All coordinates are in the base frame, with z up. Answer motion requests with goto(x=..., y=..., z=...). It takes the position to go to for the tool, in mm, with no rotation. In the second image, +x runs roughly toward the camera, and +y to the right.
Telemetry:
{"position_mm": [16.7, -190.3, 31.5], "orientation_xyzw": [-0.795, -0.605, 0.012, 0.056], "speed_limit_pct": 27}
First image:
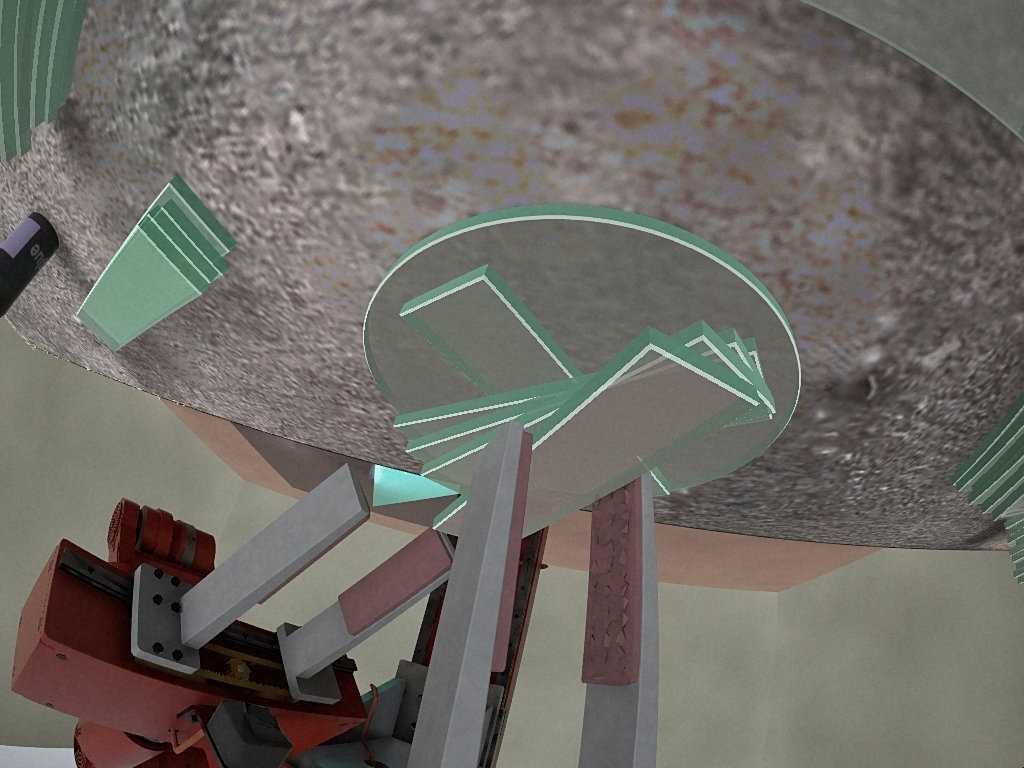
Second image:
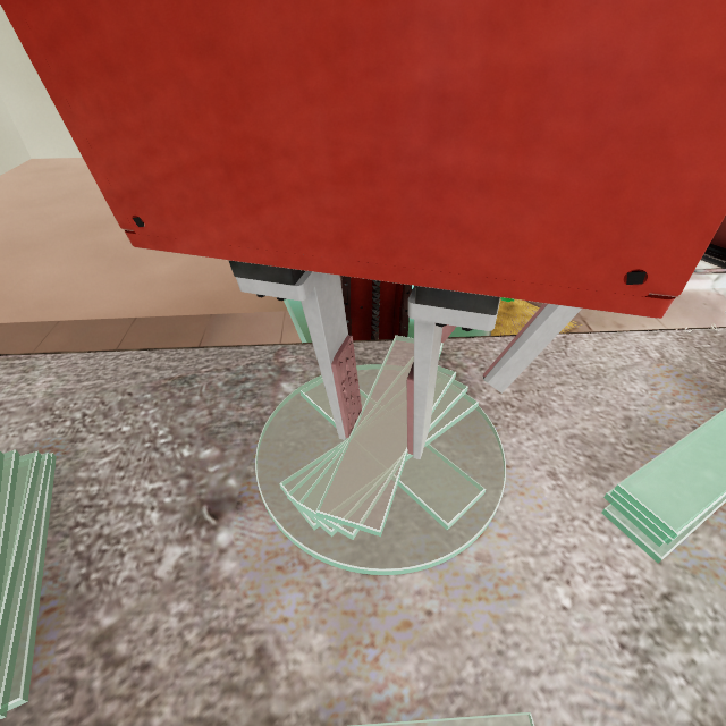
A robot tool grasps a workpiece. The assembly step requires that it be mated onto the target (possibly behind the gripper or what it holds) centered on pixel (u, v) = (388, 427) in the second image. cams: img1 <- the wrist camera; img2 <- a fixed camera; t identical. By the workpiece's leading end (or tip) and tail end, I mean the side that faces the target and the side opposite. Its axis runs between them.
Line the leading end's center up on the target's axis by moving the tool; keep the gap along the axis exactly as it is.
goto(x=16.6, y=-190.8, z=31.5)
